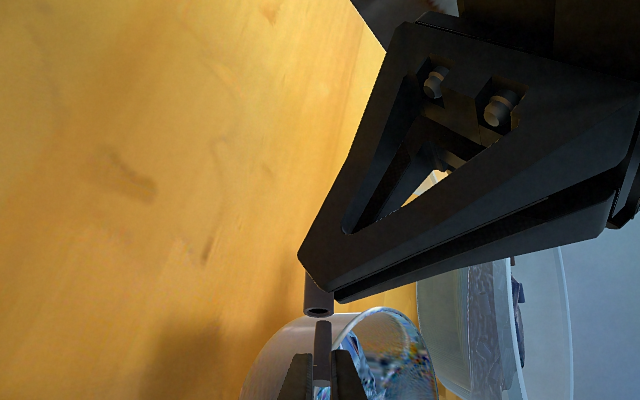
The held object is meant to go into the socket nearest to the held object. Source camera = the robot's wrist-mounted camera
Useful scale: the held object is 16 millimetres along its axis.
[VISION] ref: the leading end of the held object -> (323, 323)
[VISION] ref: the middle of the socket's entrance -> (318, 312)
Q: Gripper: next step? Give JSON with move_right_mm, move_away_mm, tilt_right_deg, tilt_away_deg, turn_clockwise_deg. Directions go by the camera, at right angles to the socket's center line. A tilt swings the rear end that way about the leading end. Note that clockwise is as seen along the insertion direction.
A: {"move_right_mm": -1.6, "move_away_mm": -6.0, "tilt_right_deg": 0, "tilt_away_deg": 5, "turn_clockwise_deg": 0}

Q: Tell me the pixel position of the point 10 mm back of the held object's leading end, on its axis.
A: (322, 359)

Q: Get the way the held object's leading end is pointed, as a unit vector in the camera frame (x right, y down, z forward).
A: [0.05, -0.74, 0.67]

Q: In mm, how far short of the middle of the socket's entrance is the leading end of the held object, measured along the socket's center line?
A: 0.9 mm

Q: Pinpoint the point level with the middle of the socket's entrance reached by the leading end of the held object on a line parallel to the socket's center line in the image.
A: (323, 320)
